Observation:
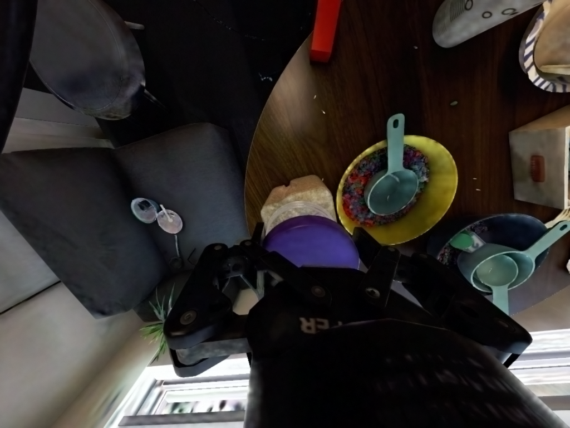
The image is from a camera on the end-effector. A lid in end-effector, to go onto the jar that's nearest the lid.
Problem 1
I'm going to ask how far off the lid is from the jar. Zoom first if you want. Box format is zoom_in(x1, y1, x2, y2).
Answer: zoom_in(220, 170, 380, 330)
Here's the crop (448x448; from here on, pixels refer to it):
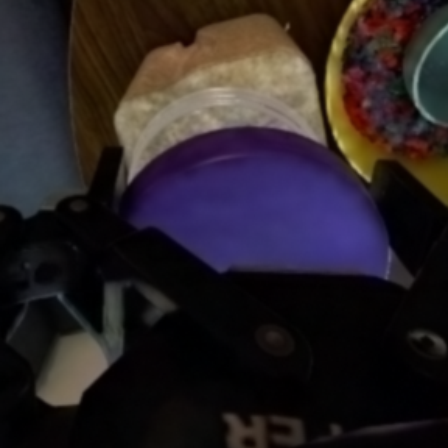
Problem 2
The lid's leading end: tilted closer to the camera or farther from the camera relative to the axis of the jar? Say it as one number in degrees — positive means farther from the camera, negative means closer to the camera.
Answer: -5
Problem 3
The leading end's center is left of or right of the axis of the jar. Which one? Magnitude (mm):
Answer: 3.8 mm right
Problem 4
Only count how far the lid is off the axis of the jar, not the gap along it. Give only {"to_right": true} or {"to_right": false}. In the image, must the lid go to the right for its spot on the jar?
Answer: {"to_right": false}
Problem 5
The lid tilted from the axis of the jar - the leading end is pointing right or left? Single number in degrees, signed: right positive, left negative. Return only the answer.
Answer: -3
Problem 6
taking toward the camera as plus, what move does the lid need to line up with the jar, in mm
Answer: -1.3 mm
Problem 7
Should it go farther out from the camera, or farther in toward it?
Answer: Farther out from the camera, 1.3 mm.
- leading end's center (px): [241, 246]
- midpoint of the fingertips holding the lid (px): [242, 160]
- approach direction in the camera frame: [0.06, -0.36, 0.93]
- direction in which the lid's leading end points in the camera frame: [-0.01, -0.44, 0.90]
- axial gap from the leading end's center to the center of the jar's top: 35.8 mm
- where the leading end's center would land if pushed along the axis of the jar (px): [236, 195]
